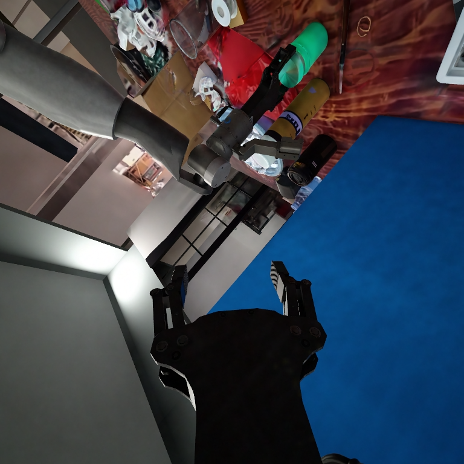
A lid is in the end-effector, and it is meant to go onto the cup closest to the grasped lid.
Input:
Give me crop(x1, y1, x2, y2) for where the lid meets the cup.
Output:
crop(240, 20, 340, 120)
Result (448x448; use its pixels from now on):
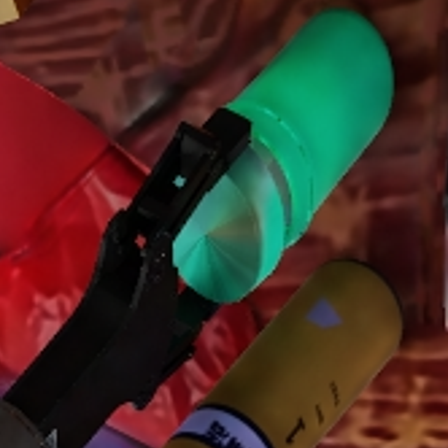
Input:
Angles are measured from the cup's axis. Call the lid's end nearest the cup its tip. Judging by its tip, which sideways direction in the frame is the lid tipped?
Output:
Right
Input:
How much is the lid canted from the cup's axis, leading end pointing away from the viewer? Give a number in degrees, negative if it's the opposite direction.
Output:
-2
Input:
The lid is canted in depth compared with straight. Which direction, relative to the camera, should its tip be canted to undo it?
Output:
Away from the camera
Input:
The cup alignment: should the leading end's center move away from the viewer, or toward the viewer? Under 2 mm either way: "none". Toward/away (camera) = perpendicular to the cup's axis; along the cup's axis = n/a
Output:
none
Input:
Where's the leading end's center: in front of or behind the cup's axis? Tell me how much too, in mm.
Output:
0 mm
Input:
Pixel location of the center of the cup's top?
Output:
(242, 196)
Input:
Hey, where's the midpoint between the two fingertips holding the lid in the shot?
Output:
(228, 206)
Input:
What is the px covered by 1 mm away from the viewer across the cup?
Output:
1.8
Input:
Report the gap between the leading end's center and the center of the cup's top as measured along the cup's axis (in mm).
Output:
9 mm
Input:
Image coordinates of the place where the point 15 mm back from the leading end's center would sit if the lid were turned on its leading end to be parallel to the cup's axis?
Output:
(207, 235)
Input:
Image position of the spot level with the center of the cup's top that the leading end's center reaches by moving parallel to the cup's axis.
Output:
(241, 196)
